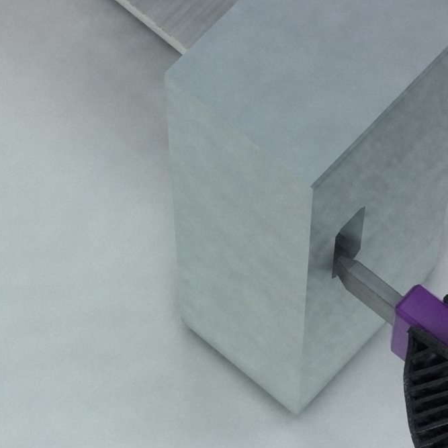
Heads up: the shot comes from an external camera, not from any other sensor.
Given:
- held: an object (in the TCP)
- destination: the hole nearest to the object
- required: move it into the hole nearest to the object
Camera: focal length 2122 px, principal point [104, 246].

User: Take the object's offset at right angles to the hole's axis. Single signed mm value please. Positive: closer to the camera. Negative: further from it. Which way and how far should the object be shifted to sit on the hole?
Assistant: 1.5
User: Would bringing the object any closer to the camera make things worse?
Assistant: No
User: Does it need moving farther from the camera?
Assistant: No.
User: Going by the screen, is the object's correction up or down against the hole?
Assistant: The correction is up on the screen.
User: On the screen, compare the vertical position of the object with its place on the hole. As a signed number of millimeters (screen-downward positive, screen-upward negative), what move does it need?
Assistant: -4.9 mm
